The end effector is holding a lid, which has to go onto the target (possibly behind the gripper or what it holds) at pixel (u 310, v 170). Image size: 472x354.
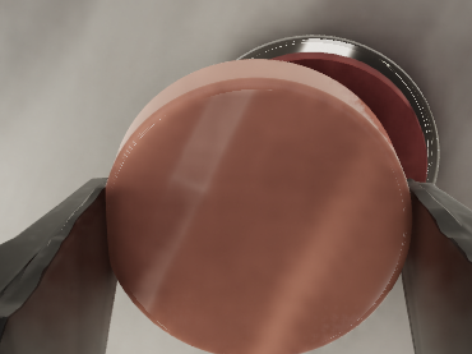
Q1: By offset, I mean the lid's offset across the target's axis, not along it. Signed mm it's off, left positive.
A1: 11 mm
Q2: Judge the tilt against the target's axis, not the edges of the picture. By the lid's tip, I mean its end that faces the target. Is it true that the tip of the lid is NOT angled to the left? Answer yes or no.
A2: no
